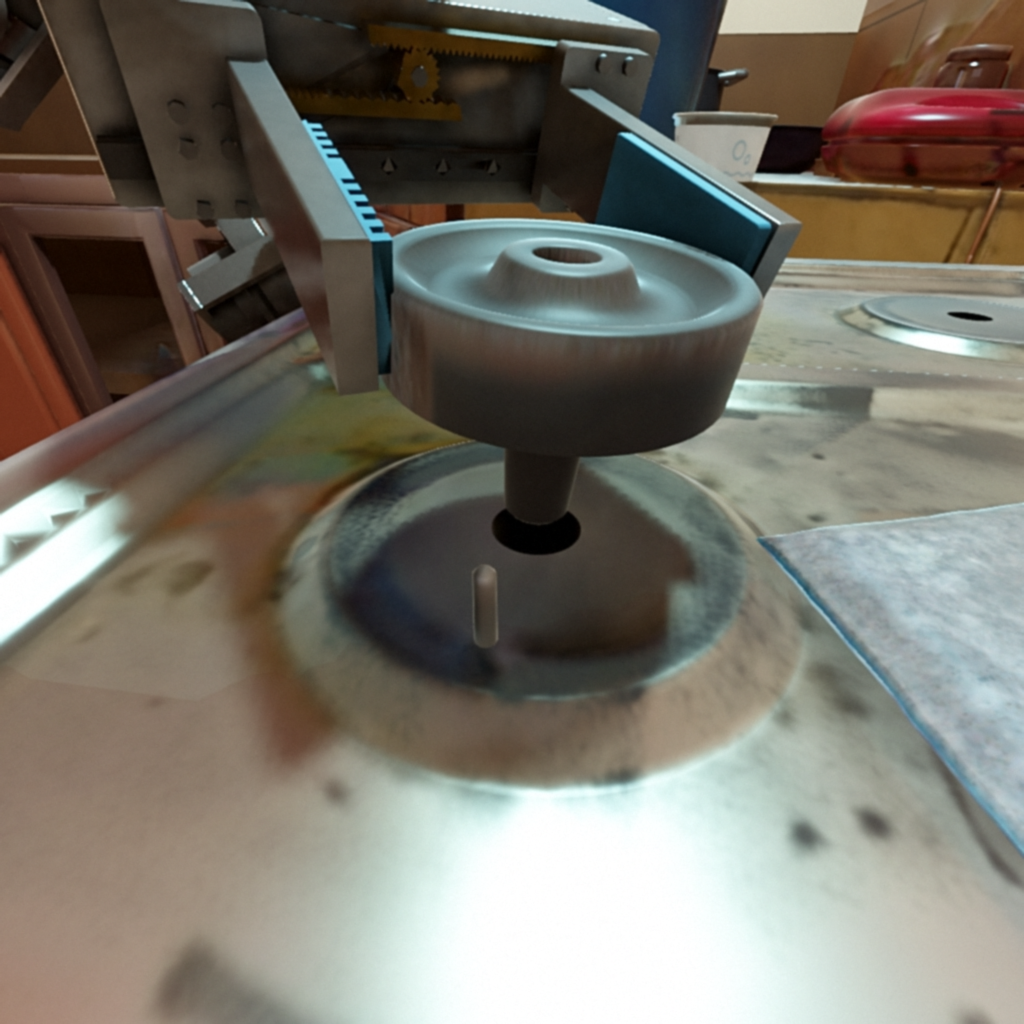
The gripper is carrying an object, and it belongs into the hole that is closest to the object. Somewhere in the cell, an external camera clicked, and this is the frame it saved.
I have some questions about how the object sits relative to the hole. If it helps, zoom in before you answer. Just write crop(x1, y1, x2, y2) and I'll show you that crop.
crop(370, 260, 740, 630)
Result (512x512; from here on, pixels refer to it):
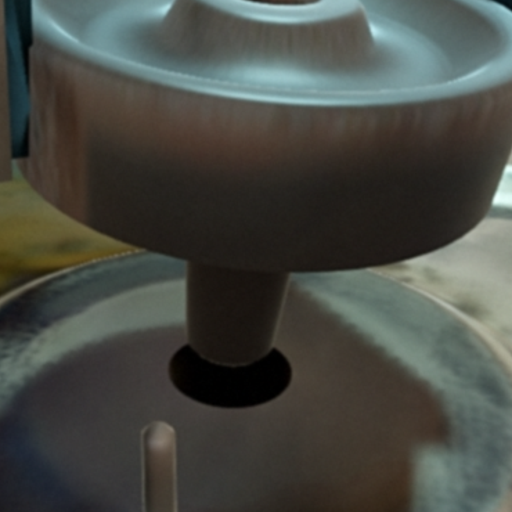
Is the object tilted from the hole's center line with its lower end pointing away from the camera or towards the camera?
away
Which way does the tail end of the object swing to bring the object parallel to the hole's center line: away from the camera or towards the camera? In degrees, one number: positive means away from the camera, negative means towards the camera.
5
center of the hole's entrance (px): [229, 369]
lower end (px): [229, 339]
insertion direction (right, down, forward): [-0.01, 0.83, 0.56]
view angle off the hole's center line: 54°
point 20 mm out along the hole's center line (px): [234, 265]
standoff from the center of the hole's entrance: 6.3 mm
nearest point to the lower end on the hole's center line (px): [231, 338]
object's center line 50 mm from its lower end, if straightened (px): [243, 12]
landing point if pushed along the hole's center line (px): [228, 370]
